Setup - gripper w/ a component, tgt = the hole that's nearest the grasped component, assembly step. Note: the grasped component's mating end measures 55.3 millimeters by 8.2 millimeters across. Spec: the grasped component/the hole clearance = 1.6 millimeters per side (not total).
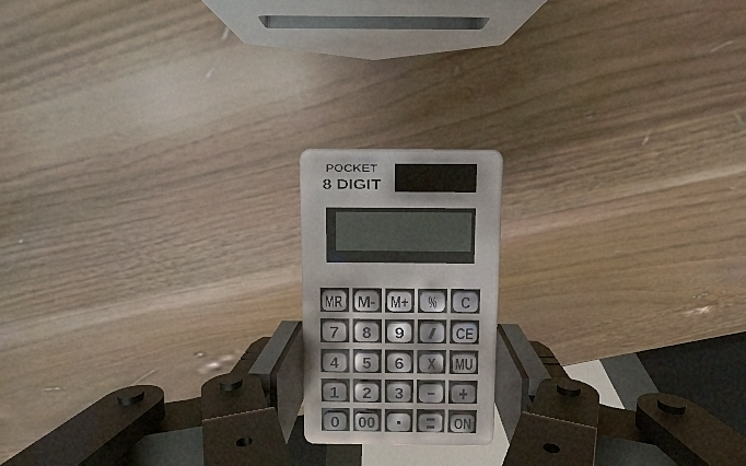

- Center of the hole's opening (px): (374, 22)
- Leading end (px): (401, 149)
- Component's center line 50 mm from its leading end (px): (399, 324)
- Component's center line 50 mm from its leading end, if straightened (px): (401, 326)
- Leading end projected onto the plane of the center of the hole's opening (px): (400, 28)

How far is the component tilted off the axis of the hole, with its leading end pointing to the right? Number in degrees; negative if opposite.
0

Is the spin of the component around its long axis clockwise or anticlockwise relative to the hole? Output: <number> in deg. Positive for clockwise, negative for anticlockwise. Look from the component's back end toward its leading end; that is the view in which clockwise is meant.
-3

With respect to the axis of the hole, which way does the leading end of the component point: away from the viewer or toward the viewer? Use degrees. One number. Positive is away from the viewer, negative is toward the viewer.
-2

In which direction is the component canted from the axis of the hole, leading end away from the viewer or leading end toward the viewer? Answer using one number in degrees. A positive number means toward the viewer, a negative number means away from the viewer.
2

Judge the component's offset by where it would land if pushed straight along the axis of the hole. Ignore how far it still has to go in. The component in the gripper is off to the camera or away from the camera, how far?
Away from the camera, 5.6 mm.
